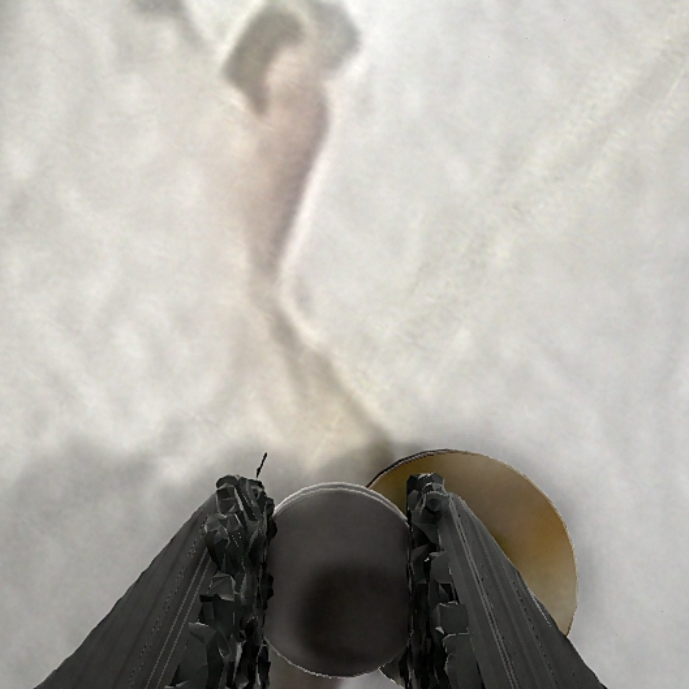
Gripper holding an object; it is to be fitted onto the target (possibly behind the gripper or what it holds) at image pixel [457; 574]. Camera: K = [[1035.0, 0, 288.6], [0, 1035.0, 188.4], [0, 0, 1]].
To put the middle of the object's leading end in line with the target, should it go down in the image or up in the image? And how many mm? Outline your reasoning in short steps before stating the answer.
Leading end at [337, 571], target at [457, 574]
Gap along the axis ≈ 3.0 mm
Pushed straight on, it lands at [337, 567]
Its miss has a component of 5.8 px up in the image
Scale that way ≈ 10.72 px/mm
Offset = 5.8 / 10.72 = 0.5 mm
=> Down, 0.5 mm
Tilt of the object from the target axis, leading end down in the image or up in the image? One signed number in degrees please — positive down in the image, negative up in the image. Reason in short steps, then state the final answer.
Leading end at [337, 571]
10 mm back along its center line: [335, 601]
If it were straight, that would be at [335, 586]
The difference has a component of 15.0 px down in the image
At about 12.24 px/mm, that's 15.0 / 12.24 = 1.2 mm
Its rear end leans asin(1.2 / 10) = 7° that way, so its leading end points up in the image
=> -7
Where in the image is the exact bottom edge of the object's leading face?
[338, 663]
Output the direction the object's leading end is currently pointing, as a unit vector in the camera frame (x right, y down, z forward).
[0.06, 0.11, 0.99]
